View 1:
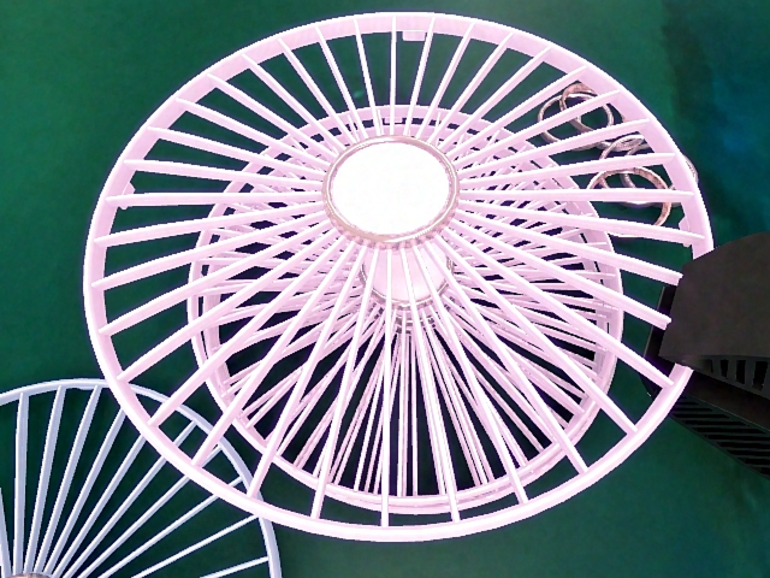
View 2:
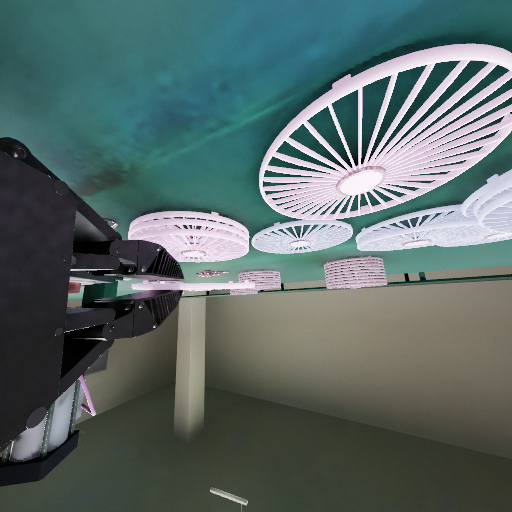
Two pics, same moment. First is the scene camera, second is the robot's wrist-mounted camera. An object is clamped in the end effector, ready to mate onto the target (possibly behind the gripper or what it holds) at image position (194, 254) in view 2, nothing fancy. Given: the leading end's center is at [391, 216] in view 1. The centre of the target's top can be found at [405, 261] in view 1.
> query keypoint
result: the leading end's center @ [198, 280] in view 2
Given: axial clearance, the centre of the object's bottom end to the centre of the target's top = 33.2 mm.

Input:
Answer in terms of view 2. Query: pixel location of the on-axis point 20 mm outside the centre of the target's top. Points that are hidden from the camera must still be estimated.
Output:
[193, 270]
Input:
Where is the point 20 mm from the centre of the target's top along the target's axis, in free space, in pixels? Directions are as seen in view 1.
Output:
[409, 229]
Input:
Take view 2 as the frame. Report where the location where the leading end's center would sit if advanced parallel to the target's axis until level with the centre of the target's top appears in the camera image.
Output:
[199, 255]
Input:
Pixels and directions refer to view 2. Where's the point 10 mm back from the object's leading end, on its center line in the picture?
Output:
[198, 288]
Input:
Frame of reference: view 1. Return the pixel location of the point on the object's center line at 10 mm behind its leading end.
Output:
[390, 190]
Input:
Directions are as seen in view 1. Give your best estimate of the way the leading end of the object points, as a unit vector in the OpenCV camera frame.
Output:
[0.04, 0.46, 0.89]
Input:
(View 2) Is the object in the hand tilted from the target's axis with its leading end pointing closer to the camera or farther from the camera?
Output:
closer
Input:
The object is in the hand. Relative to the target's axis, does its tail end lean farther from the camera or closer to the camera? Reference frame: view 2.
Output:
farther
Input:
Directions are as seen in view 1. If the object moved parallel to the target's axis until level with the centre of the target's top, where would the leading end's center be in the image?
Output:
[389, 273]
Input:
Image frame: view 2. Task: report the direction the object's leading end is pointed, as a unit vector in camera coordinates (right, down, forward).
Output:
[-0.01, -0.99, 0.14]
